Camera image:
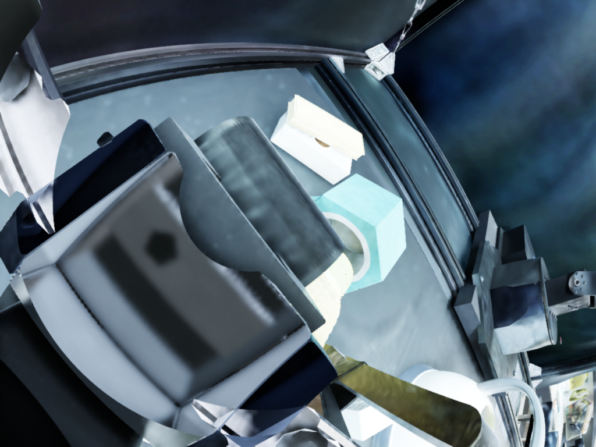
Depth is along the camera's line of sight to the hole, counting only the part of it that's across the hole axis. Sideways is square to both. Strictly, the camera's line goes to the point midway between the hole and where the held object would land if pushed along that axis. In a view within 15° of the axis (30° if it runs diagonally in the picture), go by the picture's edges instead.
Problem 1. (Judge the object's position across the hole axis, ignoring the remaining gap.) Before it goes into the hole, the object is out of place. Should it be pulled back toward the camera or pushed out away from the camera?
Pushed out

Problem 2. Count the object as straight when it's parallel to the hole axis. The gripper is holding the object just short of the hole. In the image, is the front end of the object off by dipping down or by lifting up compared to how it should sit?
up

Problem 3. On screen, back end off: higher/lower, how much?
Lower, 3.3°

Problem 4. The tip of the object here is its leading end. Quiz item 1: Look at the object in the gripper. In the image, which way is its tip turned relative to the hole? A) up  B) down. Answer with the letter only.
A

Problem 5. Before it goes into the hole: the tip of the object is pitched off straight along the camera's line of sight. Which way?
Away from the lens
